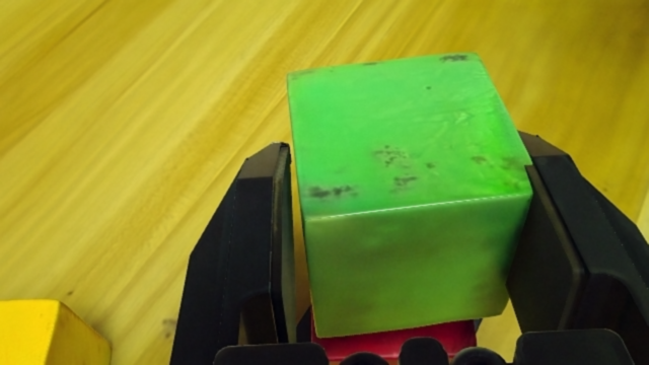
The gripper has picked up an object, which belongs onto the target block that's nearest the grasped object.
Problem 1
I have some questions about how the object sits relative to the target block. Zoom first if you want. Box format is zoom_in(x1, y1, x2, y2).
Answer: zoom_in(200, 35, 530, 365)
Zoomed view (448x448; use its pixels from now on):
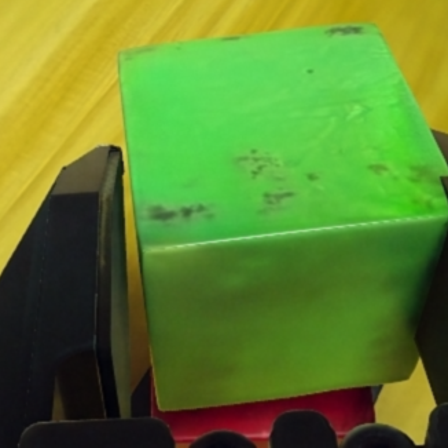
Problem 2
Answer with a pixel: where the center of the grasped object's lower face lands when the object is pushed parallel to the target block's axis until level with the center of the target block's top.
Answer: (257, 329)
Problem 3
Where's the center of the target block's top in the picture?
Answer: (255, 331)
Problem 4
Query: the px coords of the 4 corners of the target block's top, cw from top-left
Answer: (148, 243), (346, 235), (381, 434), (150, 442)
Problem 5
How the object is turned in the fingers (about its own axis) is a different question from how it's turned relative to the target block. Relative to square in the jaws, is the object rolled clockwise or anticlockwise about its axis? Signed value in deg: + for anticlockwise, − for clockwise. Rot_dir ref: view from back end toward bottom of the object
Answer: 6
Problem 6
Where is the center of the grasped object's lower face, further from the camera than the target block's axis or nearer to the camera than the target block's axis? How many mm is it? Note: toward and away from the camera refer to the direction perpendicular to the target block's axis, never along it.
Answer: 0.4 mm further
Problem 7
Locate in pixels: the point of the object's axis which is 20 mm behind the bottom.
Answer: (267, 214)
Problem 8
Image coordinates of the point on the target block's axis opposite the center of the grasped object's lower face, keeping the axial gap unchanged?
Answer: (259, 295)
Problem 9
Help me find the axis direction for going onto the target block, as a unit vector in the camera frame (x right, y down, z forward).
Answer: [0.04, 0.56, 0.83]
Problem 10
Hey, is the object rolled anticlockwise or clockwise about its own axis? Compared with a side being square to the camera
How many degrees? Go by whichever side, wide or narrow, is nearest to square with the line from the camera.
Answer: 14° anticlockwise
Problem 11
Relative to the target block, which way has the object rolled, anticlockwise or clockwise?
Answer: Anticlockwise
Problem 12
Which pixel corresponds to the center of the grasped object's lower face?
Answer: (262, 293)
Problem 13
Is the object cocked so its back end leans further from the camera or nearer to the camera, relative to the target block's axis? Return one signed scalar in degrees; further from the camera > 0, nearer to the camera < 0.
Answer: 9
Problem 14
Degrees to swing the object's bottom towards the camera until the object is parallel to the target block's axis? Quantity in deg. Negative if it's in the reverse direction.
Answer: -9
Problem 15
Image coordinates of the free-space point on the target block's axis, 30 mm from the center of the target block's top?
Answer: (265, 248)
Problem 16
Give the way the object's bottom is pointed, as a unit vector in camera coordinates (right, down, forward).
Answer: [0.05, 0.68, 0.73]
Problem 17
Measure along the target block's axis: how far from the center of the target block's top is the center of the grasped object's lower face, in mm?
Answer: 14.5 mm
